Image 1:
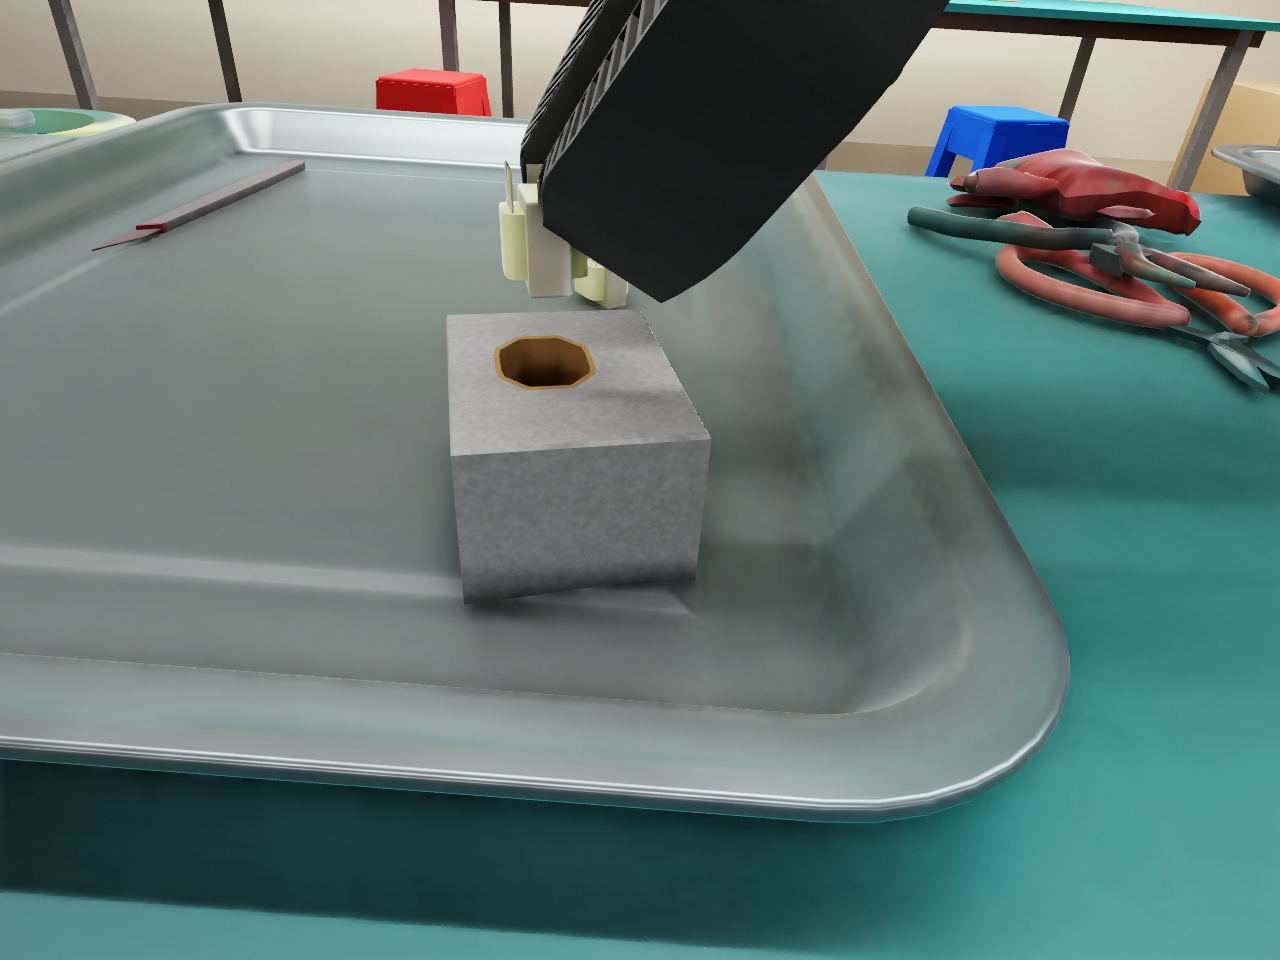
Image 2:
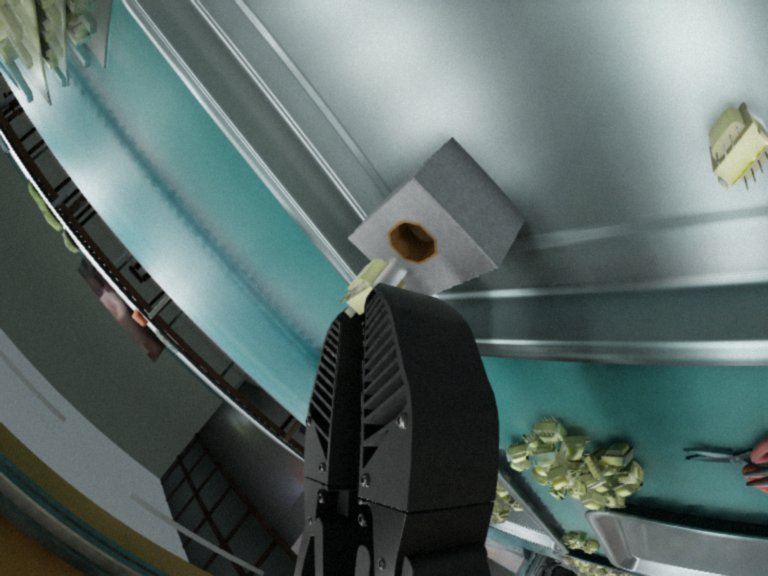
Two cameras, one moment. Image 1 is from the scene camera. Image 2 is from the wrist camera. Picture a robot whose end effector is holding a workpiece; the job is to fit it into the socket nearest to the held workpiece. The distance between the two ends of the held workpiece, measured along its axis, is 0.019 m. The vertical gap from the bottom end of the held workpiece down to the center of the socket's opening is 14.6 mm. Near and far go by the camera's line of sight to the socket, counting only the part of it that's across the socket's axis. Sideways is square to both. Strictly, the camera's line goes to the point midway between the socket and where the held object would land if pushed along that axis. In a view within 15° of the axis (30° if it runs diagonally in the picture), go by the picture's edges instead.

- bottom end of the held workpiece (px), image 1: (545, 284)
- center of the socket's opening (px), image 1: (544, 360)
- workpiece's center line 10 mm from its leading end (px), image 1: (543, 221)
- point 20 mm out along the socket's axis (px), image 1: (542, 248)
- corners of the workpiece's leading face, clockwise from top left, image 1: (520, 271), (558, 270), (572, 298), (529, 299)
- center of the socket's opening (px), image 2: (411, 242)
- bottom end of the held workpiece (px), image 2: (387, 272)
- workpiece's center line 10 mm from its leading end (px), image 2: (371, 292)
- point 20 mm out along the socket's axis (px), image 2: (380, 281)
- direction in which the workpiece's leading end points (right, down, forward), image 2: [0.51, -0.66, 0.55]
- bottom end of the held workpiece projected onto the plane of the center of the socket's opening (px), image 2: (410, 244)
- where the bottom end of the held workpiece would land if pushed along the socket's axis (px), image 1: (546, 364)
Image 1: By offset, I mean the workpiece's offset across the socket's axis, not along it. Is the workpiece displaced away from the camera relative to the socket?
No
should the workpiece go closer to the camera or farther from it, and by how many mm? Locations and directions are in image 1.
farther from the camera, 1.5 mm
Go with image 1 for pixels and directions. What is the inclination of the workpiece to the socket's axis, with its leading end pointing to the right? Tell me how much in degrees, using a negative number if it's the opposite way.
1
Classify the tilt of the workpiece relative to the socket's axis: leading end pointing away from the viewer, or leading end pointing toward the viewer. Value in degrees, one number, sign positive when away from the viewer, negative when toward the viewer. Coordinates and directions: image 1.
-5
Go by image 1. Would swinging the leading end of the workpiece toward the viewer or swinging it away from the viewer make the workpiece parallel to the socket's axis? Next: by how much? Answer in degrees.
5° away
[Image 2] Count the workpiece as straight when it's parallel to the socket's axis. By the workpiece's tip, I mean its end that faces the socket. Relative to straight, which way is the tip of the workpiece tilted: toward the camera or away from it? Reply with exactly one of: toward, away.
away
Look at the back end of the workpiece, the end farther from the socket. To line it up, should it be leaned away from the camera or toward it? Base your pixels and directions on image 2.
Away
